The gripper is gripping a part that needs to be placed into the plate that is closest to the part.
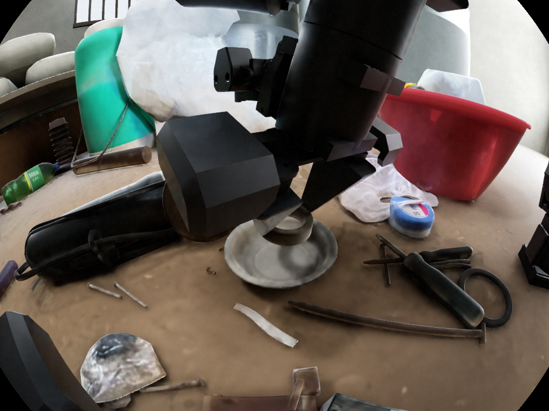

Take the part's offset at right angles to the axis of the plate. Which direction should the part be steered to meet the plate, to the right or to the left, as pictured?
It should be steered to the left.
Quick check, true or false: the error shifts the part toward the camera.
False
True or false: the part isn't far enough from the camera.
False
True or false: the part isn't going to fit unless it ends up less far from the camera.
True
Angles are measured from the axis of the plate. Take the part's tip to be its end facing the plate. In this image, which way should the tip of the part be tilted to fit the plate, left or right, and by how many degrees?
Right, 6 degrees
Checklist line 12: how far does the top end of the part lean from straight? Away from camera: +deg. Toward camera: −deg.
-4°
